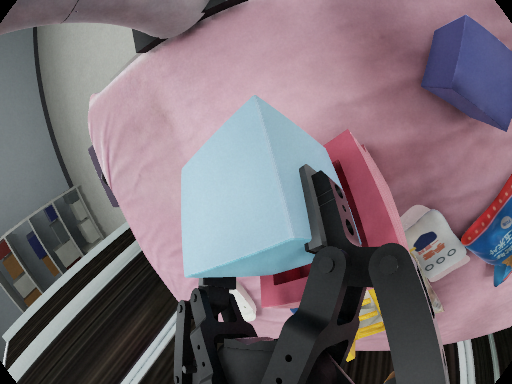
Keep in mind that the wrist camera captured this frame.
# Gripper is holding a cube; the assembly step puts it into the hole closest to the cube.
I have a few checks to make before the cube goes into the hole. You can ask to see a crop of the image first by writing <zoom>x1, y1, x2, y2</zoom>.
<zoom>200, 90, 470, 360</zoom>
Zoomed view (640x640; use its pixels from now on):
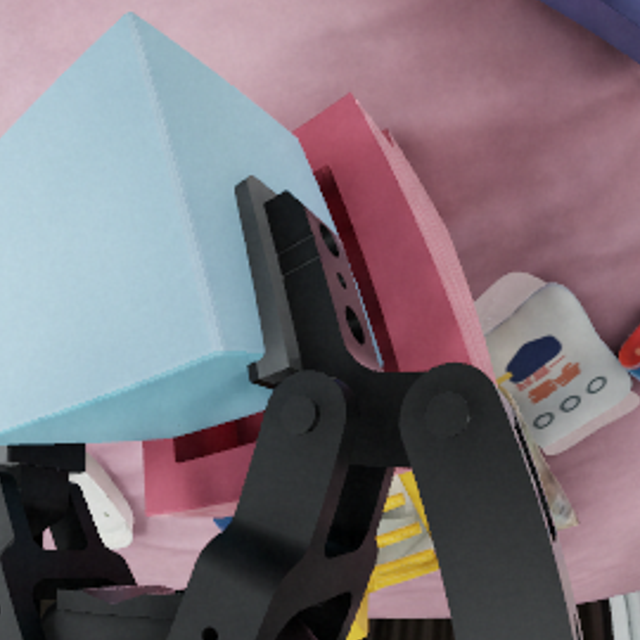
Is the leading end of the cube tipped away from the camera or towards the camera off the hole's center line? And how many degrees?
8° away
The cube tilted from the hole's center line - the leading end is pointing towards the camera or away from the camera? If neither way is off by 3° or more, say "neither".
away
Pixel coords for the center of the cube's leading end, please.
(236, 294)
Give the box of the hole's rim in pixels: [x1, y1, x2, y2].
[159, 163, 404, 464]
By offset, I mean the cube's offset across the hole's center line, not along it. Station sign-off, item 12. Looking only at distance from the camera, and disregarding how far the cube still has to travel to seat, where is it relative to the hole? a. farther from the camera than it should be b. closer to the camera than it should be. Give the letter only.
a
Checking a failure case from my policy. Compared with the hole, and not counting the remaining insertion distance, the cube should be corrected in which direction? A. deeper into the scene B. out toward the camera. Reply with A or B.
B
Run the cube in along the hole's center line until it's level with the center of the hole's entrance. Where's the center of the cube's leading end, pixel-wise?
(250, 301)
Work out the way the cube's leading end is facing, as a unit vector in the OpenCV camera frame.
[0.70, 0.23, 0.67]
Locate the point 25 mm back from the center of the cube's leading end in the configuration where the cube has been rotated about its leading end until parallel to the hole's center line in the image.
(178, 263)
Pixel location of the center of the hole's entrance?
(256, 316)
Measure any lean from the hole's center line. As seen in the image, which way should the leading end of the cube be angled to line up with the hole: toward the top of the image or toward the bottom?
bottom
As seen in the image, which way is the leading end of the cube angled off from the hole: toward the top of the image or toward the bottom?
top
